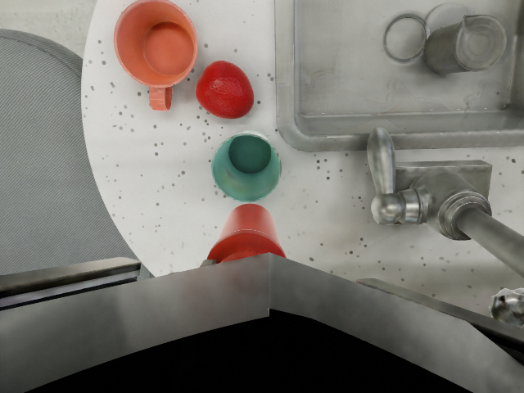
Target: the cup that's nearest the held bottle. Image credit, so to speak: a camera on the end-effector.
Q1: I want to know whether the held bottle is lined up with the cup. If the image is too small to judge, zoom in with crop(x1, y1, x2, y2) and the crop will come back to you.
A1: crop(110, 100, 330, 320)
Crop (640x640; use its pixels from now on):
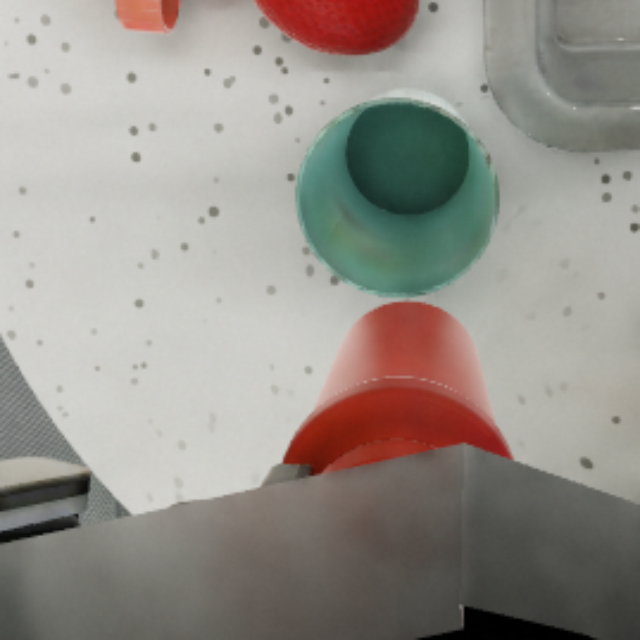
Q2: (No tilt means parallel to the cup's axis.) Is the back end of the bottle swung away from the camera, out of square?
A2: No
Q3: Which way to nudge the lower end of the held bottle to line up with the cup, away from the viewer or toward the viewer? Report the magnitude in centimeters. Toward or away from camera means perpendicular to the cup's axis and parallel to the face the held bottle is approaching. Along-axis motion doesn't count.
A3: Toward, 3.0 cm
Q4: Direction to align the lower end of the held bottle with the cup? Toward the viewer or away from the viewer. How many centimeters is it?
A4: Toward, 3.0 cm
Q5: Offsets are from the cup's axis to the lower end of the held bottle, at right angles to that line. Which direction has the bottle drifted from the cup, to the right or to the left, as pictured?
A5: It has drifted to the right.
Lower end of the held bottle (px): (407, 369)
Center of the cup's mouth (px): (397, 200)
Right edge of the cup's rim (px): (493, 215)
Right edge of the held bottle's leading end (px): (478, 379)
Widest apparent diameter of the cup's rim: 195 px
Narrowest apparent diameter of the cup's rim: 189 px
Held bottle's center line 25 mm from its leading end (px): (405, 405)
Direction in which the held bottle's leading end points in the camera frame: [-0.01, -0.20, 0.98]
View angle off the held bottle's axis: 16 degrees
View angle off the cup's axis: 12 degrees
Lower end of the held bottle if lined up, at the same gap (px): (390, 231)
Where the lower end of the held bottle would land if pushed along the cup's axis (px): (412, 324)
